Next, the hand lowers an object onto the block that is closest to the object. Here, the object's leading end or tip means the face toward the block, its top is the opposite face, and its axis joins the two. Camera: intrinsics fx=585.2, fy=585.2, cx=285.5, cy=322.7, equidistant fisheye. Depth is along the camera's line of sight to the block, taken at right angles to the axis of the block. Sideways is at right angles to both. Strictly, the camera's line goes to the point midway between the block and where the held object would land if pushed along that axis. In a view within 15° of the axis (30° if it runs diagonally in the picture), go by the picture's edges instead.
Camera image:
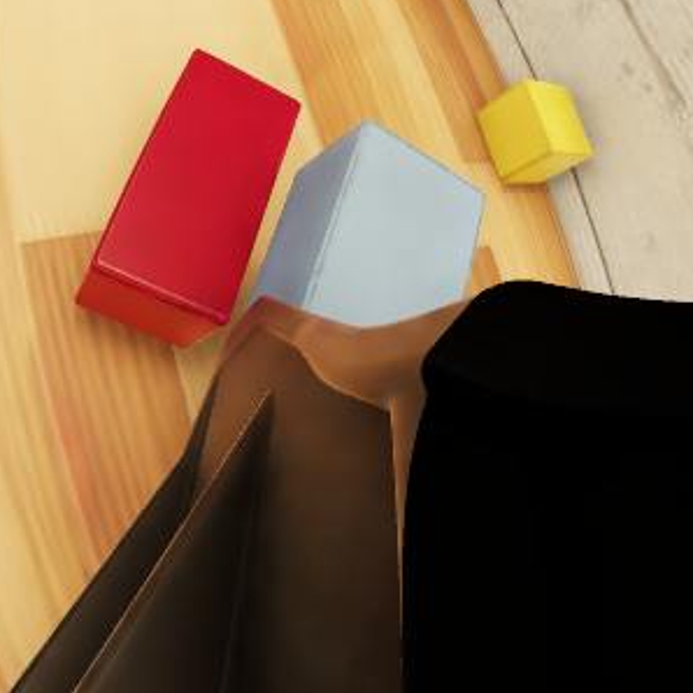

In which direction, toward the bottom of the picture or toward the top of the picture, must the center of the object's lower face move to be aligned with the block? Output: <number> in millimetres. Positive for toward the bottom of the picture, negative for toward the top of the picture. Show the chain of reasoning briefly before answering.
Leading end at [309, 330], block at [210, 169]
Gap along the axis ≈ 6.1 mm
Pushed straight on, it lands at [294, 336]
Its miss has a component of 184.7 px toward the bottom of the picture
Scale that way ≈ 4.89 px/mm
Offset = 184.7 / 4.89 = 37.8 mm
So: -37.8
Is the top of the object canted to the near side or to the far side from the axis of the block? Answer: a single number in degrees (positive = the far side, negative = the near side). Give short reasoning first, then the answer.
Leading end at [309, 330]
20 mm back along its center line: [363, 318]
If it were straight, that would be at [366, 306]
The difference has a component of 9.7 px to the near side
At about 4.99 px/mm, that's 9.7 / 4.99 = 1.9 mm
Its top leans asin(1.9 / 20) = 5° that way, so its leading end points to the far side
So: -5
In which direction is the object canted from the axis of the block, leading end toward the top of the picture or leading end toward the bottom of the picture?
Up
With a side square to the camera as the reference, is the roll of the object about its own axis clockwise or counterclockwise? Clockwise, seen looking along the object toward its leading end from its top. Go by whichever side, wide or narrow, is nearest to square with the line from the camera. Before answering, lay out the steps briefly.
Across its leading end, its midline runs from [260, 479] to [351, 200]
Square to the camera, that would run from [341, 478] to [276, 183]
So it's rolled about 33° clockwise
So: Clockwise
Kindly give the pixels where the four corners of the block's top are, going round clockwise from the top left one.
[196, 43], [306, 101], [229, 327], [87, 265]
